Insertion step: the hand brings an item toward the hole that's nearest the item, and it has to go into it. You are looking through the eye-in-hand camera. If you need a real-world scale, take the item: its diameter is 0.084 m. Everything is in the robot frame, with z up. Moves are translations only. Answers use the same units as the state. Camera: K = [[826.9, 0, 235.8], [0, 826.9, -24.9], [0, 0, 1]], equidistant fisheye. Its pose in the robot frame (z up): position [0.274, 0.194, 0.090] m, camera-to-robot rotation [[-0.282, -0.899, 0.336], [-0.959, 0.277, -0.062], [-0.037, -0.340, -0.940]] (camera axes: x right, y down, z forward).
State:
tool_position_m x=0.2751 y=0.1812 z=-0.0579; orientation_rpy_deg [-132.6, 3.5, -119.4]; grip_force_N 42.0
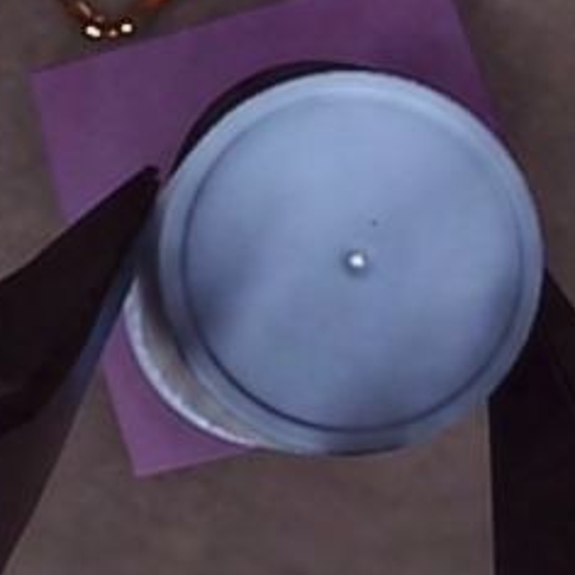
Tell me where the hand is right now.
x=0.2751 y=0.1812 z=-0.0579

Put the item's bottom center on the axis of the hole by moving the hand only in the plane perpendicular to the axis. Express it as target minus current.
x=0.0198 y=-0.0168 z=0.0000
